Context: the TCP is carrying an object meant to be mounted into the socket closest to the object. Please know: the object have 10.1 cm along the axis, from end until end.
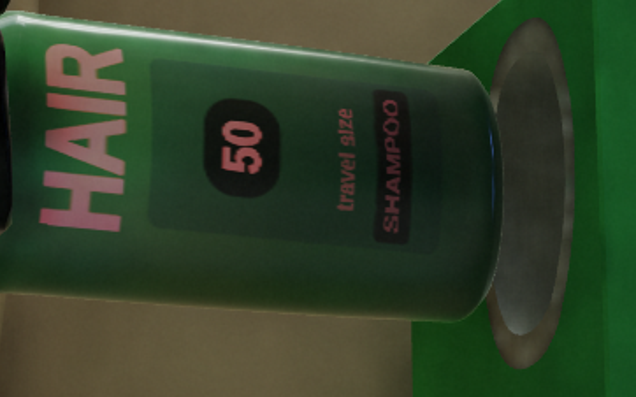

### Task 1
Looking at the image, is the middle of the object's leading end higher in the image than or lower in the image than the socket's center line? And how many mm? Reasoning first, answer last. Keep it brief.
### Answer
Leading end at (475, 196), socket at (525, 191)
Gap along the axis ≈ 6.3 mm
Pushed straight in, it lands at (512, 200)
Its miss has a component of 10.2 px toward the bottom of the picture
Scale that way ≈ 6.41 px/mm
Offset = 10.2 / 6.41 = 1.6 mm
=> lower, 1.6 mm
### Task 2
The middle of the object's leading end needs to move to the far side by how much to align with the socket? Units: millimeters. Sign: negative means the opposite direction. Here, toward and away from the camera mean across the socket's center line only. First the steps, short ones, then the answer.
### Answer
Leading end at (475, 196), socket at (525, 191)
Gap along the axis ≈ 6.3 mm
Pushed straight in, it lands at (512, 200)
Its miss has a component of 11.8 px to the far side
Scale that way ≈ 2.52 px/mm
Offset = 11.8 / 2.52 = 4.7 mm
=> -4.7
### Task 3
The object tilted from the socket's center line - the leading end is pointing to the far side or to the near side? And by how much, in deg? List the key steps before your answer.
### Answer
Leading end at (475, 196)
50 mm back along its center line: (170, 166)
If it were straight, that would be at (168, 164)
The difference has a component of 2.4 px to the near side
At about 1.81 px/mm, that's 2.4 / 1.81 = 1.3 mm
Its tail end leans asin(1.3 / 50) = 1° that way, so its leading end points to the far side
=> far side, 1°
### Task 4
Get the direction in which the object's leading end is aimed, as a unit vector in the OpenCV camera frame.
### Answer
[0.94, 0.09, 0.33]
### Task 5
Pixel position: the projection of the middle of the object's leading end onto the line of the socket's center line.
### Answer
(487, 187)
